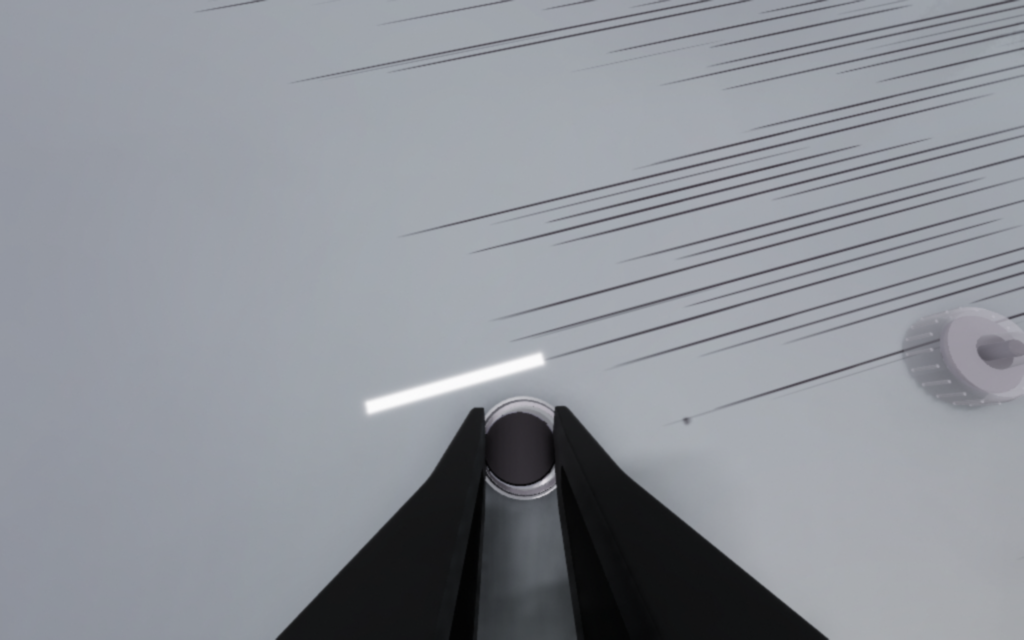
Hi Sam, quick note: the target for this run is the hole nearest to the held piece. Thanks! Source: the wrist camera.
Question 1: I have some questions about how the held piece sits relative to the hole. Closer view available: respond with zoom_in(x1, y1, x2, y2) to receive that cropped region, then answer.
zoom_in(430, 380, 580, 530)
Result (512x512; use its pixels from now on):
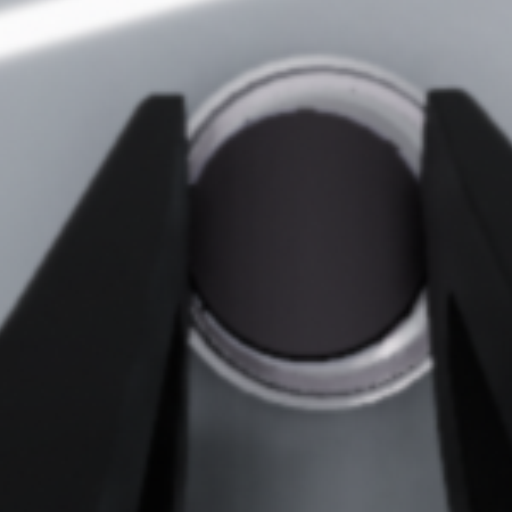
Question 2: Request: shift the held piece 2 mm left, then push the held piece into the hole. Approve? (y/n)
No. That move goes the wrong way. Tilt the held piece's tail end 18° down in the image, pivoting on its leading end. Move the held piece 2 mm right. Then guide it straight in.
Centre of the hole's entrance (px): [324, 227]
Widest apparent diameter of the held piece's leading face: 252 px
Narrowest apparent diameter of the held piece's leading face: 247 px
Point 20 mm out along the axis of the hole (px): [340, 236]
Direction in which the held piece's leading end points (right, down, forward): [-0.01, 0.56, 0.83]
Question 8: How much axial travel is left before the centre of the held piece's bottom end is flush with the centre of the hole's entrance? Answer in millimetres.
Hard to tell from nearly end-on: probably 2 to 15 mm. A look from the side would settle it.
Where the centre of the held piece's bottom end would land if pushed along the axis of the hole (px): [304, 237]
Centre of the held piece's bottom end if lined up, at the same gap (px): [327, 229]
